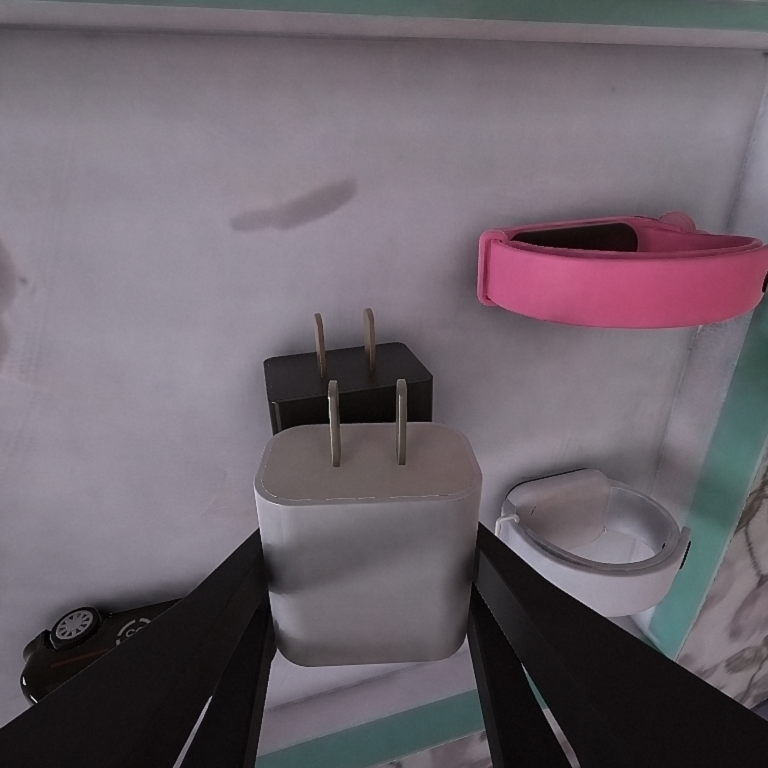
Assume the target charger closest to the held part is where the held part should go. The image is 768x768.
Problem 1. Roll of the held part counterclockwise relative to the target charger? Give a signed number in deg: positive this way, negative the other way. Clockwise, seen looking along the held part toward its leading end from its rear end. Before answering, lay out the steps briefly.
Across its leading end, its midline runs from (296, 499) to (439, 495)
Matched to the target charger, that would run from (296, 500) to (439, 494)
So it's rolled about 1° clockwise
Answer: -1

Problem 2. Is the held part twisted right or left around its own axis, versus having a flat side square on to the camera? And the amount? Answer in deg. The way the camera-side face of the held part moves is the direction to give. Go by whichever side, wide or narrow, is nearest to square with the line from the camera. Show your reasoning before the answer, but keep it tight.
Across its leading end, its midline runs from (296, 499) to (439, 495)
Square to the camera, that would run from (296, 500) to (439, 494)
So it's rolled about 1° right
Answer: 1° right

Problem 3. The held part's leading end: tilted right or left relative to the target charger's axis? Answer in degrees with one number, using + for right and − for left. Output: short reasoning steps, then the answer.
Leading end at (368, 497)
20 mm back along its center line: (370, 559)
If it were straight, that would be at (391, 558)
The difference has a component of 19.6 px left
At about 4.87 px/mm, that's 19.6 / 4.87 = 4.0 mm
Its rear end leans asin(4.0 / 20) = 12° that way, so its leading end points right
Answer: 12

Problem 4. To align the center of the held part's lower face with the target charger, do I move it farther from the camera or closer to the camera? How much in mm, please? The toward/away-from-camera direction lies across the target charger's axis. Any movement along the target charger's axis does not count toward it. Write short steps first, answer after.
Leading end at (368, 497), target charger at (360, 480)
Gap along the axis ≈ 7.6 mm
Pushed straight on, it lands at (362, 479)
Its miss has a component of 0.4 px closer to the camera
Scale that way ≈ 3.05 px/mm
Offset = 0.4 / 3.05 = 0.1 mm
Answer: 0.1 mm farther

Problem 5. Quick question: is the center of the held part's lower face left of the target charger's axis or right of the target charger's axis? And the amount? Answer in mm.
0.4 mm right

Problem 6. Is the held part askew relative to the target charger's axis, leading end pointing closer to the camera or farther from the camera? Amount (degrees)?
4° farther

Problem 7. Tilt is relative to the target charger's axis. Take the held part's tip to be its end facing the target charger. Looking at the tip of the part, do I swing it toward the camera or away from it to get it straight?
Toward
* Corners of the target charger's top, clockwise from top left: (271, 402), (435, 380), (429, 540), (294, 569)
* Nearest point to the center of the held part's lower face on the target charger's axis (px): (367, 498)
